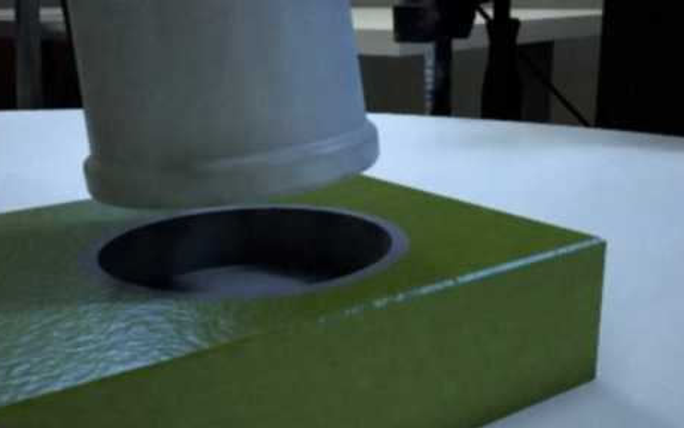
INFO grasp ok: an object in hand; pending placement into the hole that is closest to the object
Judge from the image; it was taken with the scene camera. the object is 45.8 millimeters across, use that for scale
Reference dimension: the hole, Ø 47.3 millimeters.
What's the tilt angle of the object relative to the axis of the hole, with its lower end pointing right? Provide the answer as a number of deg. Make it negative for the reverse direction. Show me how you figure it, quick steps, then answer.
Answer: Lower end at (237, 174)
20 mm back along its center line: (217, 43)
If it were straight, that would be at (227, 43)
The difference has a component of 10.5 px left
At about 6.7 px/mm, that's 10.5 / 6.7 = 1.6 mm
Its upper end leans asin(1.6 / 20) = 5° that way, so its lower end points right
=> 5
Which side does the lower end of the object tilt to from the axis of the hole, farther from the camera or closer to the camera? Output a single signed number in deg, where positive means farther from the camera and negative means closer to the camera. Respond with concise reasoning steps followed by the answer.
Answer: If it were straight, the object would be seen about 78° from end-on
It's seen about 79° from end-on
Its upper end leans 79 - 78 = 1° farther from the camera, so its lower end points closer to the camera
=> -1
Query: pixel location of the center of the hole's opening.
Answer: (247, 243)
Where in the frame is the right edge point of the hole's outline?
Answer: (390, 234)
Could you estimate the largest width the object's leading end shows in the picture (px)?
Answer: 292
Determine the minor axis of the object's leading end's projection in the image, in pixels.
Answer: 56
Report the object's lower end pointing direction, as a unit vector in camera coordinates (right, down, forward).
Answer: [0.10, 0.93, 0.34]
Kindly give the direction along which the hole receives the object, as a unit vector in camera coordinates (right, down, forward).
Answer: [0.02, 0.94, 0.35]
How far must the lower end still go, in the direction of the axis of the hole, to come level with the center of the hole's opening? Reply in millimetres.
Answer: 11.4 mm
